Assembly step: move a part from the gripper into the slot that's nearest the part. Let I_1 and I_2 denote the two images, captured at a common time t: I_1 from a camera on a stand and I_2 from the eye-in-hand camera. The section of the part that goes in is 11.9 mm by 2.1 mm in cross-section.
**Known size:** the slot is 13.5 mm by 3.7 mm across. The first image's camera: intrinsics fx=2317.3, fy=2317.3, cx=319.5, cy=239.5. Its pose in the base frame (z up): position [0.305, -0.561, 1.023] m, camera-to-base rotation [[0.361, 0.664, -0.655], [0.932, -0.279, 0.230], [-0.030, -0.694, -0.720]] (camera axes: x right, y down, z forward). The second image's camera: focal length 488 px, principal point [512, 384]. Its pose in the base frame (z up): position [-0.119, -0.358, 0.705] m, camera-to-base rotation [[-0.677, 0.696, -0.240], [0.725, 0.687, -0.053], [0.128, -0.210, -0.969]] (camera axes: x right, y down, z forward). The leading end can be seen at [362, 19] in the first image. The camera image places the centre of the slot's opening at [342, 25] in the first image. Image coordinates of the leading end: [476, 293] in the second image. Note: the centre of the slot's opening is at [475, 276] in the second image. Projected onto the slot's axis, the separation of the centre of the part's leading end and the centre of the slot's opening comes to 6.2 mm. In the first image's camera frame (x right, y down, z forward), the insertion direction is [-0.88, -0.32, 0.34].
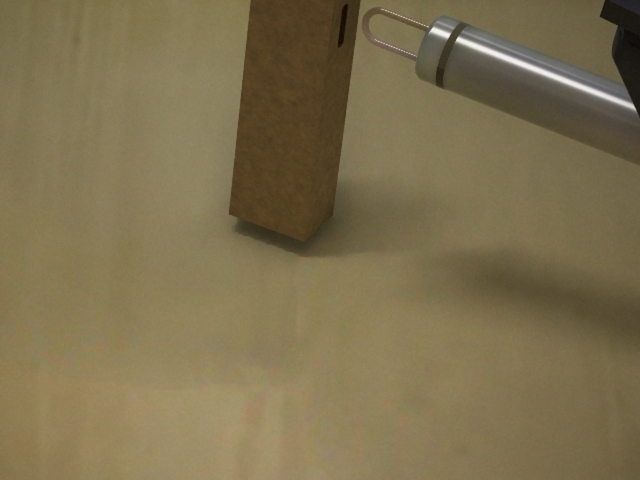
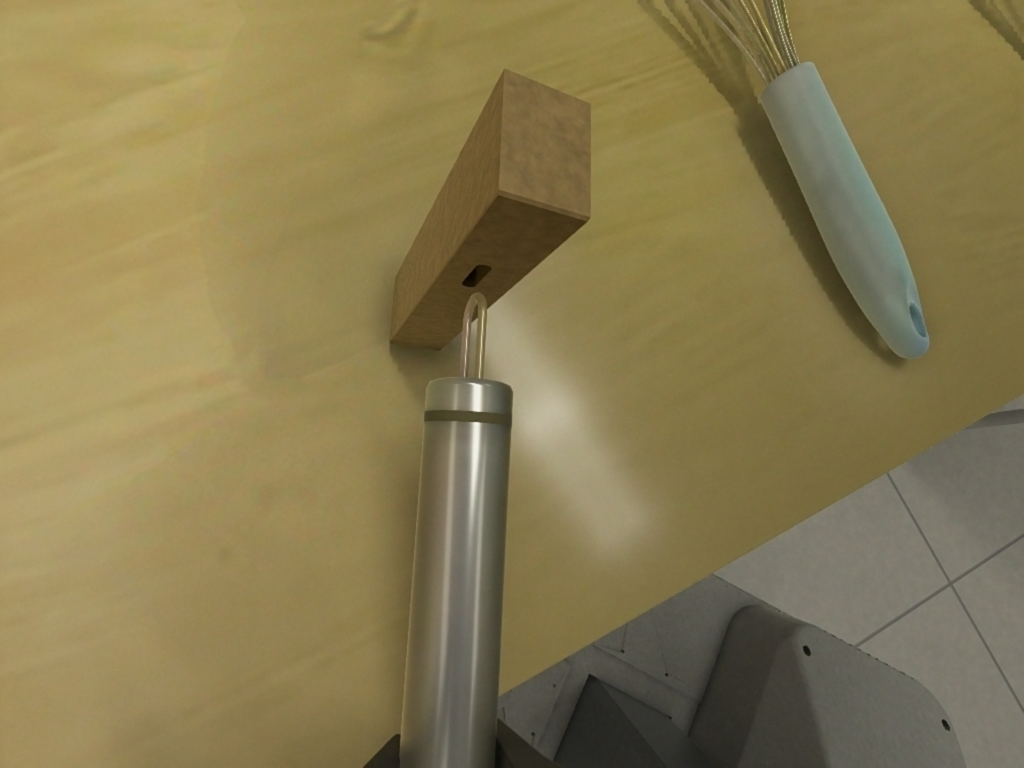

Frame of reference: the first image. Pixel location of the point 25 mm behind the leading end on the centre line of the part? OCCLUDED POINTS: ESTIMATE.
[442, 51]
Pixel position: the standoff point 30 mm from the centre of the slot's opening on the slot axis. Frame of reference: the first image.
[439, 57]
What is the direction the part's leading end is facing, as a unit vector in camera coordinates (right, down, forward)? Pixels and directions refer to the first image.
[-0.88, -0.37, 0.29]
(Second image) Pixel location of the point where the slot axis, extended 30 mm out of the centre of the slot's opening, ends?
[469, 399]
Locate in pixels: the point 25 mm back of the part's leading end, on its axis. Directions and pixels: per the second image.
[469, 402]
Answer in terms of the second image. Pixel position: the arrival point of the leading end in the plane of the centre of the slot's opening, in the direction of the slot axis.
[477, 268]
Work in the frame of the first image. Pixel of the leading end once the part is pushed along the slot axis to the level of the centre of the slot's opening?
[342, 13]
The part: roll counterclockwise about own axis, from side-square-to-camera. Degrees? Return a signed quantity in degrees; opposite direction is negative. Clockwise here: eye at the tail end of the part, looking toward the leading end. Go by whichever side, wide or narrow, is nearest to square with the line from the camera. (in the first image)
28
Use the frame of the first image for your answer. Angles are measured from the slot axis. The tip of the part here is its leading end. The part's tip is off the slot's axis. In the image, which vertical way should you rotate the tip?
Down
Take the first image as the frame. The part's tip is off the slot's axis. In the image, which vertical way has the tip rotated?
Up
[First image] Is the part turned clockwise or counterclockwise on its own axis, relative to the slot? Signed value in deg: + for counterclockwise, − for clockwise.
-1
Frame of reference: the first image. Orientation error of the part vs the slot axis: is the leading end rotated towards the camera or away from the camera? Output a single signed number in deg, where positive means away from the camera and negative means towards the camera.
-3
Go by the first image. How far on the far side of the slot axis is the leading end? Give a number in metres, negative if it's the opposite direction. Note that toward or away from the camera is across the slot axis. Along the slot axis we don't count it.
-0.003
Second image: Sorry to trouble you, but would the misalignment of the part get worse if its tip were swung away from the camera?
No
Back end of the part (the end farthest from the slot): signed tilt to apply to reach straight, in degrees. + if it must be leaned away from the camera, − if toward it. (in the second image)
-5°
